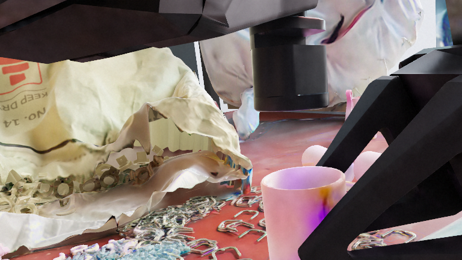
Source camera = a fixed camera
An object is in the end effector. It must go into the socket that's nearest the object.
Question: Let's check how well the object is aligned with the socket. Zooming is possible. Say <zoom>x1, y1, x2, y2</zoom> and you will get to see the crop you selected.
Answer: <zoom>170, 0, 410, 240</zoom>
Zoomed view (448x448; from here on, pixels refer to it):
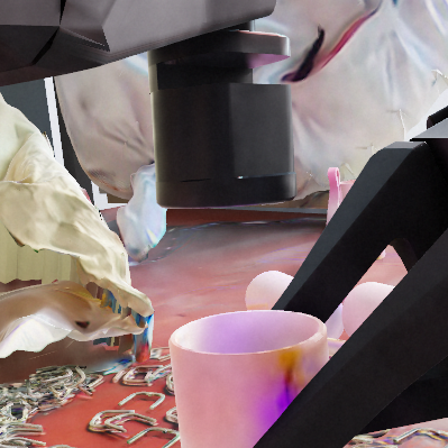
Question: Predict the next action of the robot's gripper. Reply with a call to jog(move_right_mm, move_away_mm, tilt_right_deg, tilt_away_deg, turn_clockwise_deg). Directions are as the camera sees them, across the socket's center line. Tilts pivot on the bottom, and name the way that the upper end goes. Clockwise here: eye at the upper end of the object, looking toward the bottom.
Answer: jog(1.3, -1.8, -3, -4, 0)
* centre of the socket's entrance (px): x=246, y=330
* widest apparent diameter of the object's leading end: 140 px
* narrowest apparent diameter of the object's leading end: 8 px
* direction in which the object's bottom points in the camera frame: [0.07, 0.99, 0.10]
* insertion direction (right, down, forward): [0.13, 0.98, 0.15]
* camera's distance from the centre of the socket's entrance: 15.2 cm
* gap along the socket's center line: 26 mm
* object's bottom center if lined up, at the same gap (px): x=233, y=203
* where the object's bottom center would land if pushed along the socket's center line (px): x=239, y=328
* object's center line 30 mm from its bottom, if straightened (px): x=210, y=48
